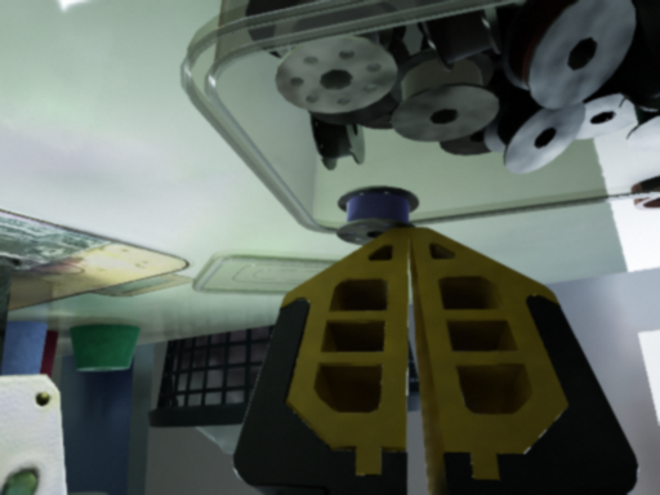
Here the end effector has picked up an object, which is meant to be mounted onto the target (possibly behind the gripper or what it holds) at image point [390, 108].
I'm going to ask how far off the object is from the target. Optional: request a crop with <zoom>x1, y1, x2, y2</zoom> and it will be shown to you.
<zoom>280, 70, 500, 290</zoom>
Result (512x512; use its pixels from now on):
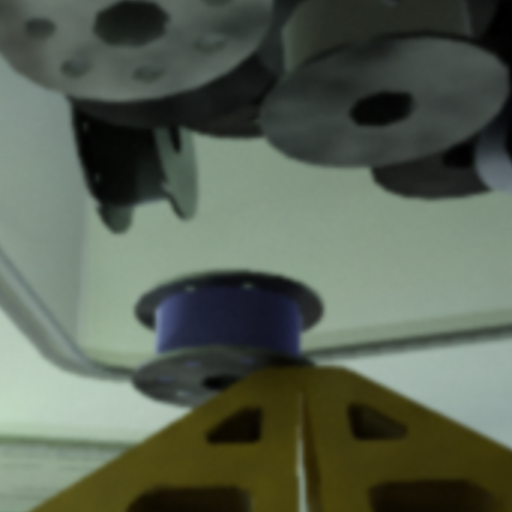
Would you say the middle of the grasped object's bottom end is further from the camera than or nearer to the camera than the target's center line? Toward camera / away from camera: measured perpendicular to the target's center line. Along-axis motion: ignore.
Further
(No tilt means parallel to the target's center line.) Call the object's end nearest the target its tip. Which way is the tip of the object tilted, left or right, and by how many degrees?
Right, 6 degrees
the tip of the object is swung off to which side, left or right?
right
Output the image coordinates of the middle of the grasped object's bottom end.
(228, 308)
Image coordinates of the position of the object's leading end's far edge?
(233, 341)
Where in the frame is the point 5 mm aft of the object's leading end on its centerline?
(227, 350)
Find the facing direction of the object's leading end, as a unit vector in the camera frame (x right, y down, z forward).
[0.04, -0.96, 0.29]
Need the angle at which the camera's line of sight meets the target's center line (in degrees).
59 degrees
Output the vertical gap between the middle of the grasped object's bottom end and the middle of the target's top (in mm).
22.6 mm
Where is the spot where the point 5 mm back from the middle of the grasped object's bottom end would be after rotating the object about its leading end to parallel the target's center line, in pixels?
(232, 350)
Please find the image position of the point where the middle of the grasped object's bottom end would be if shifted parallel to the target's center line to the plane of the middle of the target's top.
(211, 127)
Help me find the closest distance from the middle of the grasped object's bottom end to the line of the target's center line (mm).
8.5 mm
